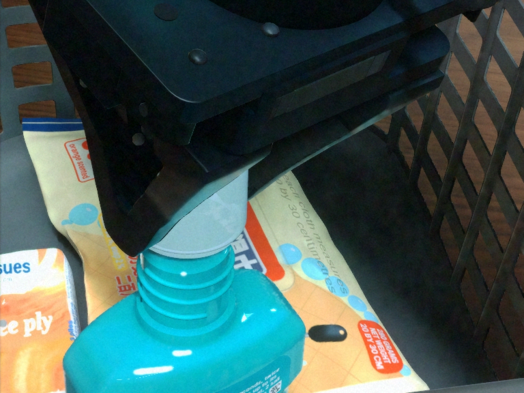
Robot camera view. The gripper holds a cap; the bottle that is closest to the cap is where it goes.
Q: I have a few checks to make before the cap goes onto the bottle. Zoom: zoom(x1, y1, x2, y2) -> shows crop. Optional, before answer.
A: zoom(90, 170, 260, 340)
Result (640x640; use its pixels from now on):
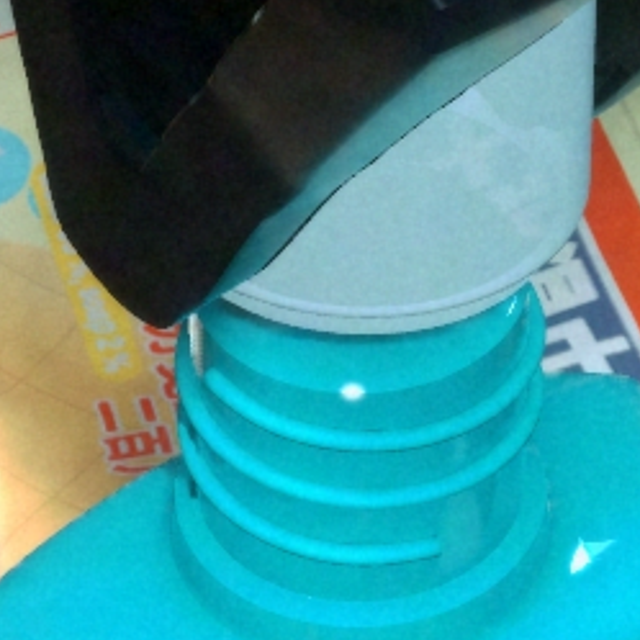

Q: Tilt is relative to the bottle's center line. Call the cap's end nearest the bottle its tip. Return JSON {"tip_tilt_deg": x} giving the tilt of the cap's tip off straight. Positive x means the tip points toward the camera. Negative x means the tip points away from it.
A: {"tip_tilt_deg": 5}

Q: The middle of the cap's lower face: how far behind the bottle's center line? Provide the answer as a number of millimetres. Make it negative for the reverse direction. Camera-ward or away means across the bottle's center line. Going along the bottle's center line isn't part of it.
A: 2.6

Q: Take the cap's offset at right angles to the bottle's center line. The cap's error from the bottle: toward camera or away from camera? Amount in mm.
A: Away from camera, 2.6 mm.

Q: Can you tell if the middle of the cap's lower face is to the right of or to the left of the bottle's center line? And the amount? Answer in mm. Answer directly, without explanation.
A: right, 0.3 mm

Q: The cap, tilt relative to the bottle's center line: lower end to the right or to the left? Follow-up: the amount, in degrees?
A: left, 2°

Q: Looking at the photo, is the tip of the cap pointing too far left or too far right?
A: It's pointing too far left.
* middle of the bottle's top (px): (359, 262)
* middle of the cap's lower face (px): (362, 210)
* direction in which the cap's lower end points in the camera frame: [-0.06, 0.81, 0.58]
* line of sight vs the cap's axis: 53°
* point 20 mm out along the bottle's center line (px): (357, 64)
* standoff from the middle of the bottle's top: 3.0 mm
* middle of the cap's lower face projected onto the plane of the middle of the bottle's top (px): (362, 239)
